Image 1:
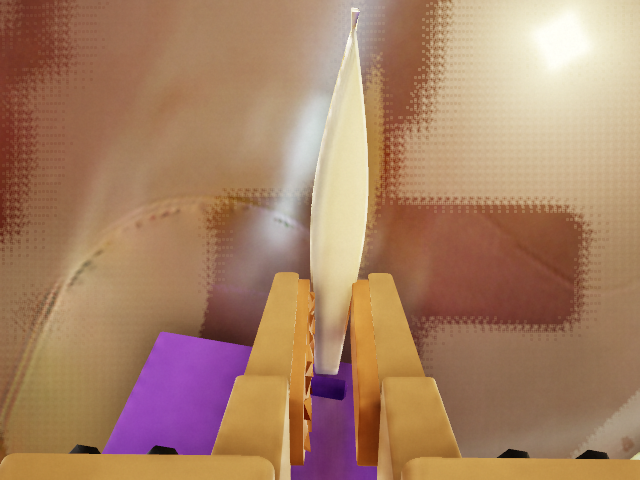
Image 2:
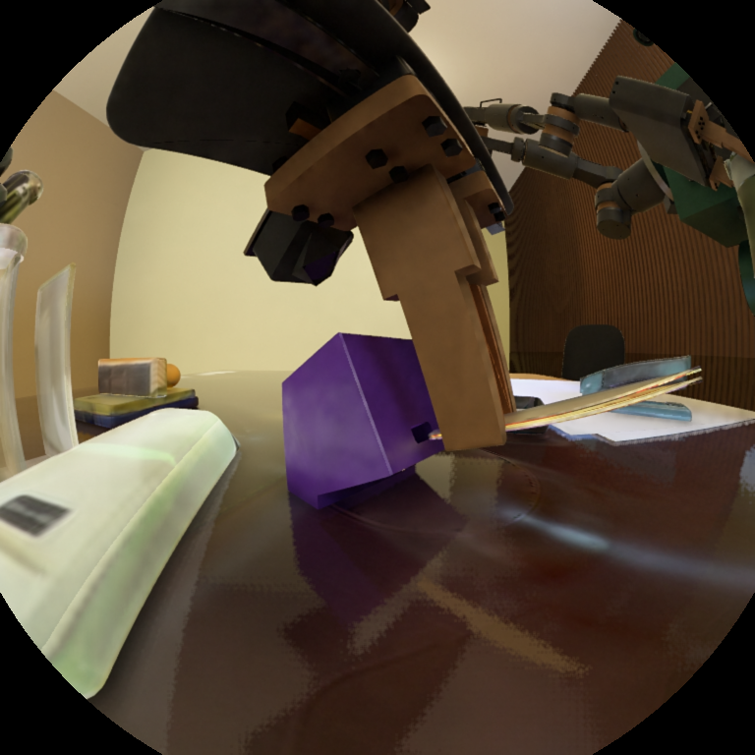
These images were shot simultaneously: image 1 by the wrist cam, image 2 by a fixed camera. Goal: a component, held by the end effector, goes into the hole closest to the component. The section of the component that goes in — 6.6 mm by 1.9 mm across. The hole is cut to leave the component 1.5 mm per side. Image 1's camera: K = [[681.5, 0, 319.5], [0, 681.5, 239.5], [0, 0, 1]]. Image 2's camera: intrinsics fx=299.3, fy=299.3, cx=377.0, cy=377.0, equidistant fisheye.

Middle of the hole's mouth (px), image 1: [322, 386]
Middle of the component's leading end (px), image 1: [326, 371]
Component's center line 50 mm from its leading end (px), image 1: [345, 129]
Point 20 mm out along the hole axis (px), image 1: [328, 317]
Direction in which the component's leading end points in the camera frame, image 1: [-0.06, 0.87, 0.48]
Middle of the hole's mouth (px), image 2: [423, 432]
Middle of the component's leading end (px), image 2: [432, 434]
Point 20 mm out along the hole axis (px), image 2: [485, 404]
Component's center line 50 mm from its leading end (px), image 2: [627, 394]
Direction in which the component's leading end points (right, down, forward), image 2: [-0.74, 0.23, 0.63]
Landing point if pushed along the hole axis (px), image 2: [424, 437]
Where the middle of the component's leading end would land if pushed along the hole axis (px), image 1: [325, 380]
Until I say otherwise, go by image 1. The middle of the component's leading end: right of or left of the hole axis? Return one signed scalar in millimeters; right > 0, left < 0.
0.5
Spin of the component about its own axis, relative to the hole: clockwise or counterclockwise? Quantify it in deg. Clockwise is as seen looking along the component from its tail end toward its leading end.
Counterclockwise, 9°
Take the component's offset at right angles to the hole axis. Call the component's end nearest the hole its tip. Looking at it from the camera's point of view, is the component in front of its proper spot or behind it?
behind
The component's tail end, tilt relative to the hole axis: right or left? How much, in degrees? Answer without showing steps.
0°
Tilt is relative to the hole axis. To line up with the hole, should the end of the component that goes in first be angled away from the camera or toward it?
away
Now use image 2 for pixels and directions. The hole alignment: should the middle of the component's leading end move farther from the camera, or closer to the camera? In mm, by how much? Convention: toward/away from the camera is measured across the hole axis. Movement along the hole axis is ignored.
Farther, 0.3 mm
